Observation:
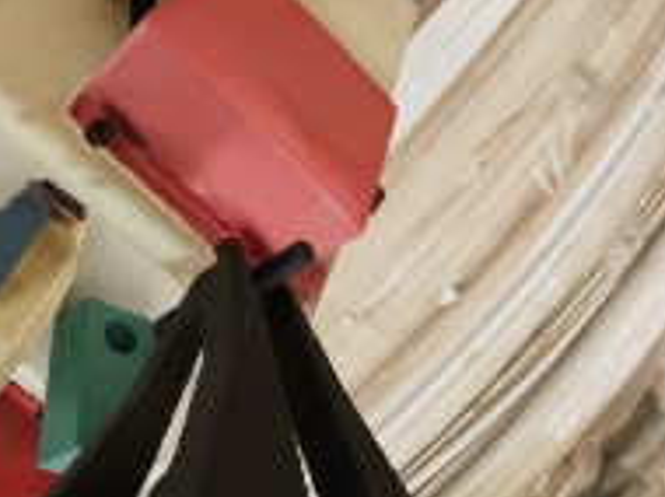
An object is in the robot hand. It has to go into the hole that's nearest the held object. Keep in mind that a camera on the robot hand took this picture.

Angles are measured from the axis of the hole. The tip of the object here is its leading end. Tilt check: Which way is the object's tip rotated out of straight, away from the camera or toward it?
The tip is rotated 5° away from the camera.

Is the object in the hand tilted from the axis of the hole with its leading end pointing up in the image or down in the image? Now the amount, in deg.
3 degrees up

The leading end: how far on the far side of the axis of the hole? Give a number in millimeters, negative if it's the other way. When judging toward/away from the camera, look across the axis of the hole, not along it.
-2.6
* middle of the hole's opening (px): (120, 337)
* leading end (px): (169, 333)
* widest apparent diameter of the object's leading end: 40 px
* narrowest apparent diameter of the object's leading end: 30 px
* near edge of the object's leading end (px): (157, 342)
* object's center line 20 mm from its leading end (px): (219, 304)
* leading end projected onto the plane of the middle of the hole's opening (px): (129, 361)
